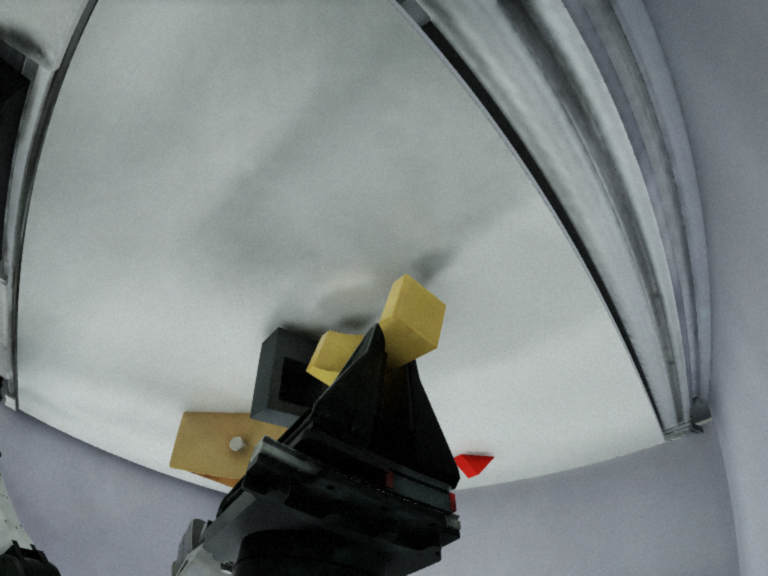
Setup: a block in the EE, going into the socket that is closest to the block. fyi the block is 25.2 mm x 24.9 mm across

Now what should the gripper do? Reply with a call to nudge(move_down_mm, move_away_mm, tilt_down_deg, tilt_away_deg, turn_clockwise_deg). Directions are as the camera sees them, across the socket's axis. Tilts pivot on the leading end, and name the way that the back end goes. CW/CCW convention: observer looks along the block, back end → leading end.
nudge(-0.1, -12.3, -1, 2, -17)
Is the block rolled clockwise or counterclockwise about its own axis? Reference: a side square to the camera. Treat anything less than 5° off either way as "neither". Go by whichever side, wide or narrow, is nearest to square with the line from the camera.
counterclockwise
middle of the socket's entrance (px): (302, 383)
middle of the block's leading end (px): (331, 364)
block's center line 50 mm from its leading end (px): (385, 332)
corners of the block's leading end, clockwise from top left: (321, 335), (356, 358), (342, 394), (305, 371)
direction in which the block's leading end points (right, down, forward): [-0.59, 0.44, 0.67]
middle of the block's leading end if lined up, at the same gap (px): (316, 374)
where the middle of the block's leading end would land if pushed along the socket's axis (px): (316, 374)
